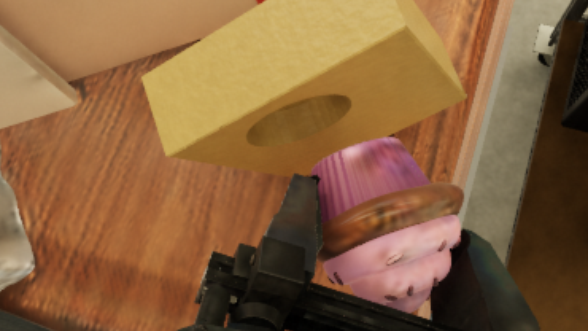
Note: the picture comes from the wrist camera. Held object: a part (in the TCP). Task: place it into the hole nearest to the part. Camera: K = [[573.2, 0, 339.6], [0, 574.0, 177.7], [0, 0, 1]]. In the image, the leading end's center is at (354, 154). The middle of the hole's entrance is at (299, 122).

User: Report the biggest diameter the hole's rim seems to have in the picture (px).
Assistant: 111
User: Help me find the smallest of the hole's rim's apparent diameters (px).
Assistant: 37
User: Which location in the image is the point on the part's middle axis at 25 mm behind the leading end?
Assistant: (380, 227)
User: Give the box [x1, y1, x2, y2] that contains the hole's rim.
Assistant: [245, 94, 351, 146]
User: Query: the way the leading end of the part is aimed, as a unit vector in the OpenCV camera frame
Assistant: [-0.33, -0.93, 0.18]
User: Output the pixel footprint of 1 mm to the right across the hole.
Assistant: 2.8
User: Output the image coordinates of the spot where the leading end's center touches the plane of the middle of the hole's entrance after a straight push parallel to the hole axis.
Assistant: (331, 95)
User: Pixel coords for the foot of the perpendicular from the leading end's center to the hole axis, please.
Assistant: (320, 177)
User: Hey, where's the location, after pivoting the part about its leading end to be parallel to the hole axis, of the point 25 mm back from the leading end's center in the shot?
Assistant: (382, 226)
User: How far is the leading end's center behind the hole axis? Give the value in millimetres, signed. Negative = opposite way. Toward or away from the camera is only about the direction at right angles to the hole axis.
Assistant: -13
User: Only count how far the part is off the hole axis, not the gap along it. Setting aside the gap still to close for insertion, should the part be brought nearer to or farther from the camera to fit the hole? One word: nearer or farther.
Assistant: farther
